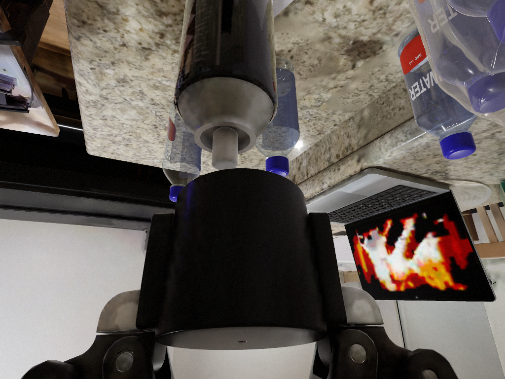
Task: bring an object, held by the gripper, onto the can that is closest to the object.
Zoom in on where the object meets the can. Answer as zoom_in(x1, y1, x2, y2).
zoom_in(150, 80, 380, 310)
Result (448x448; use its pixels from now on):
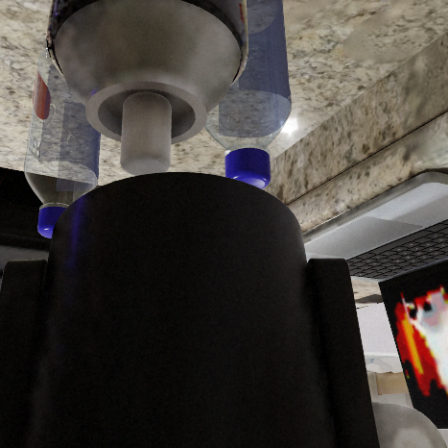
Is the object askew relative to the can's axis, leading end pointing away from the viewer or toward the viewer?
Away
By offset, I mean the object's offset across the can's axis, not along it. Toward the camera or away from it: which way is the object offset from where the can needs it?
Toward
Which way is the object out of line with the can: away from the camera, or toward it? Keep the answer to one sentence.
It is out of line toward the camera.
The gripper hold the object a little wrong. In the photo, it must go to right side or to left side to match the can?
Left side
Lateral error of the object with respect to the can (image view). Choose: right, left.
Right
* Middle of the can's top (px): (145, 168)
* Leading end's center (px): (178, 250)
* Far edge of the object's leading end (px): (174, 305)
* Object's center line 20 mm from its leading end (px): (178, 342)
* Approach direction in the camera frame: [-0.01, -0.93, 0.36]
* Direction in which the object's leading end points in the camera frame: [-0.03, -0.81, 0.59]
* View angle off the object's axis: 58 deg
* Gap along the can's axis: 23 mm
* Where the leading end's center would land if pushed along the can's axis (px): (179, 153)
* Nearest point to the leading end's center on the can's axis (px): (142, 260)
